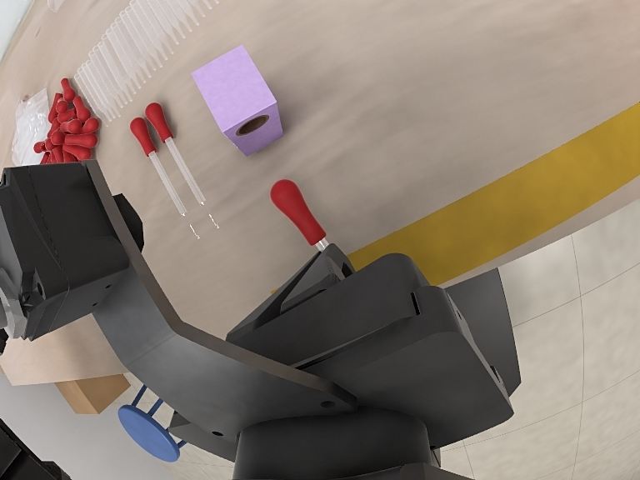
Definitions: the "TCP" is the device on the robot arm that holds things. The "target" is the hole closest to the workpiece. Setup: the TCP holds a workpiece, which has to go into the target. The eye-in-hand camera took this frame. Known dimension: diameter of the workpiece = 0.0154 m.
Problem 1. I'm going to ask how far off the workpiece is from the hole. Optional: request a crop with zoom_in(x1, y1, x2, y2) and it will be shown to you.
zoom_in(150, 80, 380, 310)
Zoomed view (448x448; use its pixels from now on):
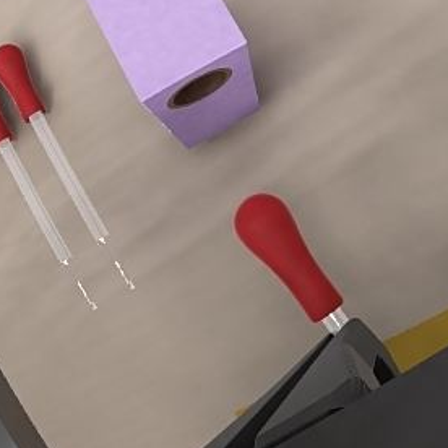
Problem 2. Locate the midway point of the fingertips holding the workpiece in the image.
(356, 341)
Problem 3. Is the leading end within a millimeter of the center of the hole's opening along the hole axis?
No
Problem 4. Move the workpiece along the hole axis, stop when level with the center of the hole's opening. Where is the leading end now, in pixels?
(190, 100)
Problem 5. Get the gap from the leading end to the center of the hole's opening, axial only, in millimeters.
32
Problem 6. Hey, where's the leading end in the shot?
(245, 199)
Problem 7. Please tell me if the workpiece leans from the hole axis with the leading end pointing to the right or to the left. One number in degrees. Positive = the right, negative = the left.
-7
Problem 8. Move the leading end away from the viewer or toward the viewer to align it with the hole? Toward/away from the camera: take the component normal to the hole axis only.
Toward
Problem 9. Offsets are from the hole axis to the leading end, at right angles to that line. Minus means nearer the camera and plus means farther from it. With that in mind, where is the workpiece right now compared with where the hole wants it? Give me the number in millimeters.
+5 mm
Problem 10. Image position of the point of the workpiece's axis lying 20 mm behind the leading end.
(290, 259)
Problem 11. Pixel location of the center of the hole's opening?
(199, 88)
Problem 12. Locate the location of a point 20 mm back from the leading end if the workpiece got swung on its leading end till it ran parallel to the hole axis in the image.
(282, 264)
